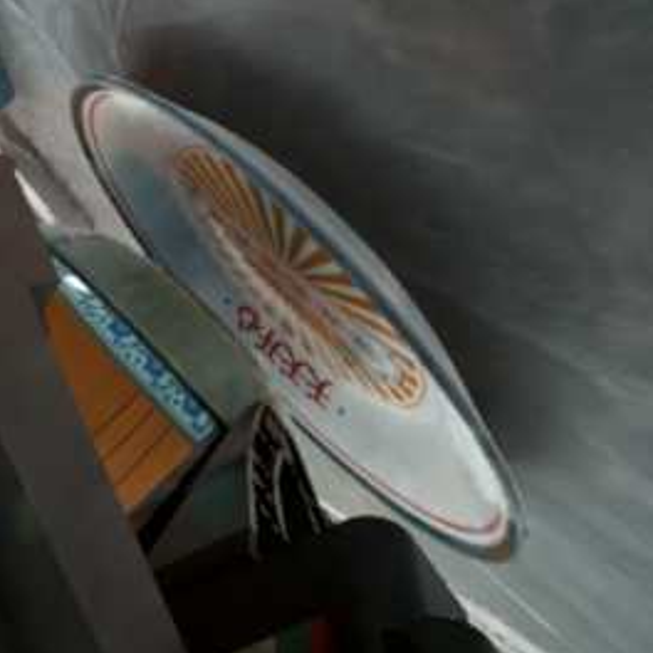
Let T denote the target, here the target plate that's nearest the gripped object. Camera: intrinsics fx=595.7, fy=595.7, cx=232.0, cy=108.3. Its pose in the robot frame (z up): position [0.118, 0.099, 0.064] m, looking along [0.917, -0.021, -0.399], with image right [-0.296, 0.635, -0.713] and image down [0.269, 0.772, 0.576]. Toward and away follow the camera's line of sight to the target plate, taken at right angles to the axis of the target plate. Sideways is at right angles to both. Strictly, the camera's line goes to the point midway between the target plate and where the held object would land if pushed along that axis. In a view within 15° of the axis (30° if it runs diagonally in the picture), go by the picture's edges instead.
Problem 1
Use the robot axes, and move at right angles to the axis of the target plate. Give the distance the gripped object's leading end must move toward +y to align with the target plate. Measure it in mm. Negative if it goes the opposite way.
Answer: 0
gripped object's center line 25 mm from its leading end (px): [148, 384]
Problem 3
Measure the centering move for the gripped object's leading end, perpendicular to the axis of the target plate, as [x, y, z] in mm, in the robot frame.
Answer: [-33.9, -0.2, 0.0]
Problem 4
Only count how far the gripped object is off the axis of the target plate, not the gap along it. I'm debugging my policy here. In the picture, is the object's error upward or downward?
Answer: Upward
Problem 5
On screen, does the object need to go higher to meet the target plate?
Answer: No
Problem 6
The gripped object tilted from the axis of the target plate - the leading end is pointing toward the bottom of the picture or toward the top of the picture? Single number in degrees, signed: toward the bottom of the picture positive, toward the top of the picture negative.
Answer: -3.2
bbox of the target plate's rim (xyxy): [73, 88, 511, 554]
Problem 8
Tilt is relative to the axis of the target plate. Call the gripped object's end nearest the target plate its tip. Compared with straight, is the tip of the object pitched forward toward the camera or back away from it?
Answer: The tip is pitched back away from the camera.
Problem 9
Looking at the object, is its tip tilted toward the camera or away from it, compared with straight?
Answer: away
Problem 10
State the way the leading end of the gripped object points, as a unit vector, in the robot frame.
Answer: [0.05, -0.05, -1.00]
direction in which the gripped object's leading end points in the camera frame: [0.67, -0.60, 0.45]
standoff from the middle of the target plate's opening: 10 mm
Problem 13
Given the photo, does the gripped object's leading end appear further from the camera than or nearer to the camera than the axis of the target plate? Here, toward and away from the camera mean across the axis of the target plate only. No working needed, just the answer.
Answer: further
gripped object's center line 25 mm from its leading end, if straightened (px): [145, 381]
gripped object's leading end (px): [198, 328]
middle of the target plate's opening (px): [246, 313]
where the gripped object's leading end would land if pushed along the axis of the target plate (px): [217, 309]
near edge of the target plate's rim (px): [321, 250]
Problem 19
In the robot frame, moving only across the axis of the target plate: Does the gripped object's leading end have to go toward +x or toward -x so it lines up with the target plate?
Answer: -x
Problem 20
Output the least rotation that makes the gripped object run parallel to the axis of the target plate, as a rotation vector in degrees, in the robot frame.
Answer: [3, 3, 0]
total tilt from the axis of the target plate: 3.9°
